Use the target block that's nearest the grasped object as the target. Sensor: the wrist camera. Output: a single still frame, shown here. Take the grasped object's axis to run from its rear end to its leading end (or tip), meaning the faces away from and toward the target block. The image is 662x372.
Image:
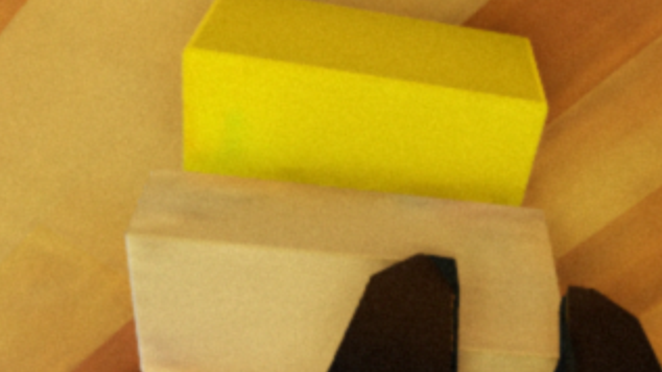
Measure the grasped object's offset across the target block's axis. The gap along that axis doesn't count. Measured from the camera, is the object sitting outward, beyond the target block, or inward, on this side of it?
Outward
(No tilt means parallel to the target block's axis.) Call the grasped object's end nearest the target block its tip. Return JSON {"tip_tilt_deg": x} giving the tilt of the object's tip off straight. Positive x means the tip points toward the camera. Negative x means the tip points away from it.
{"tip_tilt_deg": 5}
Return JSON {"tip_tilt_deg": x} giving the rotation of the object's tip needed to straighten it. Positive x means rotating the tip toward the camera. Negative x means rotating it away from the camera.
{"tip_tilt_deg": -5}
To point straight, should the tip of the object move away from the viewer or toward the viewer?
away
